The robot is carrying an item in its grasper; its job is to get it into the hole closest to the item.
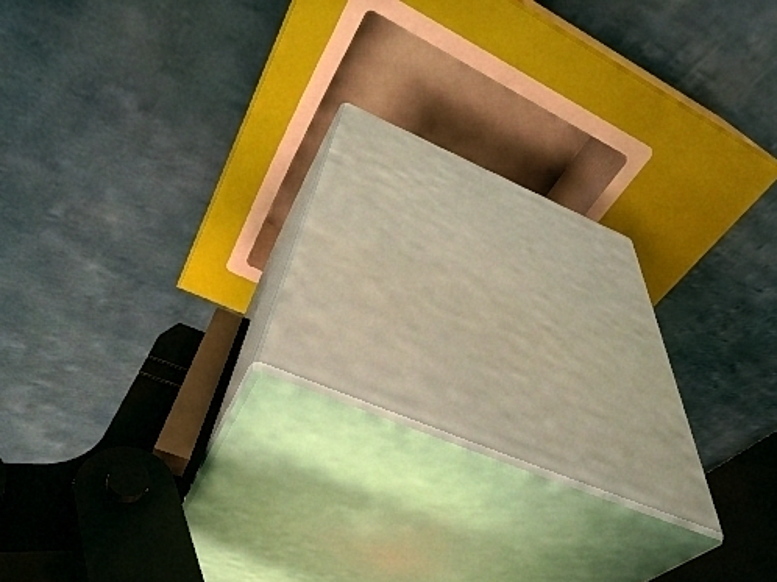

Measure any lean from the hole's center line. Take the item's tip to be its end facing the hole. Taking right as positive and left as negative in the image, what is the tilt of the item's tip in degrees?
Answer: 6°
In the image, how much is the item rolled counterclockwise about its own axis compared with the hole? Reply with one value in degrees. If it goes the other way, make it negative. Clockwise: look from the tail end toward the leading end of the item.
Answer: 2
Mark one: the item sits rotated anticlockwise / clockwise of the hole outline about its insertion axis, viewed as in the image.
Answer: anticlockwise
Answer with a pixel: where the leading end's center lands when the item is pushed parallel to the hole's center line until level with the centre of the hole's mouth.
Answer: [415, 248]
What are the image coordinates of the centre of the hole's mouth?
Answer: [425, 214]
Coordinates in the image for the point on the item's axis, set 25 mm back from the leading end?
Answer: [410, 358]
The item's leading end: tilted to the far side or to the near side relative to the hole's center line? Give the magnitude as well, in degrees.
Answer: near side, 7°
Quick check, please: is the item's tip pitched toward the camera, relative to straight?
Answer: Yes
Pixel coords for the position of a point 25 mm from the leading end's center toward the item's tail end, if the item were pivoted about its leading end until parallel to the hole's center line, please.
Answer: [421, 347]
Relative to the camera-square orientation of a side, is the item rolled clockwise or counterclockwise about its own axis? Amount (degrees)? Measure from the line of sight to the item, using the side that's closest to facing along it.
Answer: clockwise, 23°
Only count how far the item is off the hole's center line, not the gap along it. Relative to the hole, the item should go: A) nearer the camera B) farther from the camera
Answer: A
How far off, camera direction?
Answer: 10.0 mm too far from the camera.
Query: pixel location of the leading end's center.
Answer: [417, 283]
